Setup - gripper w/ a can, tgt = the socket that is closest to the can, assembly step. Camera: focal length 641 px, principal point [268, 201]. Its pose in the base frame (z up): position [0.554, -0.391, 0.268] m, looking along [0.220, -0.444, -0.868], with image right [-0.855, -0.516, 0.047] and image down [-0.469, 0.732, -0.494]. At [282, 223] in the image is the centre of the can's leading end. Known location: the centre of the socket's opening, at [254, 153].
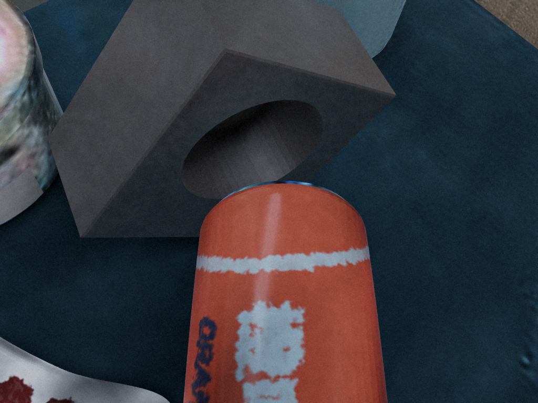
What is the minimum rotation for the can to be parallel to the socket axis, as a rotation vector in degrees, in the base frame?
[-3, -4, 24]
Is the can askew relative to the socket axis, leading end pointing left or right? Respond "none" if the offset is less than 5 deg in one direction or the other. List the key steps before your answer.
Leading end at [282, 223]
50 mm back along its center line: [284, 367]
If it were straight, that would be at [351, 359]
The difference has a component of 61.9 px left
At about 3.38 px/mm, that's 61.9 / 3.38 = 18.3 mm
Its tail end leans asin(18.3 / 50) = 21° that way, so its leading end points right
=> Right
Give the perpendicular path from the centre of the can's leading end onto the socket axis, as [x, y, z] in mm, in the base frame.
[-2.6, -3.7, -7.9]
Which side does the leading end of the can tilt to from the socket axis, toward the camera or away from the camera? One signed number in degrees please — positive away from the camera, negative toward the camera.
12
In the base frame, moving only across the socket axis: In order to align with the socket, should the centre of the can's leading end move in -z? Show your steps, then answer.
Move right ≈ 2.2 mm, along [-0.55, -0.79, 0.27]
Move away from the camera ≈ 8.9 mm, along [-0.16, -0.22, -0.96]
z: 2.2 × 0.27 + 8.9 × -0.96 = -8.0 mm
=> Yes
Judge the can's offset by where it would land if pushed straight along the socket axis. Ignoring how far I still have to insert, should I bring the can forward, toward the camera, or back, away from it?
I should bring it back.
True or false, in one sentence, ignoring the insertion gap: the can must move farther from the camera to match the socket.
True, it must move farther from the camera.
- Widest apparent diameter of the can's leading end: 149 px
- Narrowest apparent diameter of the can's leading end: 81 px
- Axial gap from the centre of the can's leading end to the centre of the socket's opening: 34.4 mm
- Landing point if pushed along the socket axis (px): [243, 144]
